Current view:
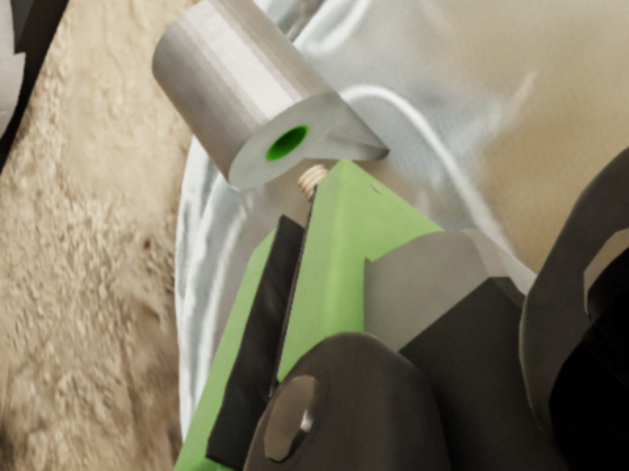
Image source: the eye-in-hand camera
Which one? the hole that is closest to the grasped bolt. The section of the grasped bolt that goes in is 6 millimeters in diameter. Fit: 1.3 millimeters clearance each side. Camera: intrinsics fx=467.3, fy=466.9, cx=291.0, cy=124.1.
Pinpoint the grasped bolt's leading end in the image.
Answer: (310,174)
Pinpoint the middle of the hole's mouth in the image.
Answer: (287,143)
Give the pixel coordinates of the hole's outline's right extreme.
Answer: (305,128)
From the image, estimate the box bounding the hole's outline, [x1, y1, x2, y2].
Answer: [268, 127, 306, 159]
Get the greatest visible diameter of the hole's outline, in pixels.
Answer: 46 px
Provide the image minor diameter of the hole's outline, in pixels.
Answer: 17 px
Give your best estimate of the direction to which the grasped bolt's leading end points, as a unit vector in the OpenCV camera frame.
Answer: [-0.57, -0.70, 0.43]
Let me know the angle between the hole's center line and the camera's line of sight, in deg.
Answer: 69°
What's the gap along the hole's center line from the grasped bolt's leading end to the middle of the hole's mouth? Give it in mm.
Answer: 8.7 mm
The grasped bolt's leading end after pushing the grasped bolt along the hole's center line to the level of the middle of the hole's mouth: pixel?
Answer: (280,137)
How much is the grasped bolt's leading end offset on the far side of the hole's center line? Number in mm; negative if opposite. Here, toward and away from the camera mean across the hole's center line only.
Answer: -4.3
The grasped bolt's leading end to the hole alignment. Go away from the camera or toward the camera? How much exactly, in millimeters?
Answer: Away, 4.3 mm
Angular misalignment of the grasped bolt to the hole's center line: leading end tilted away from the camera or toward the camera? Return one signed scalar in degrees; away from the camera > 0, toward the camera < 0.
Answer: 3
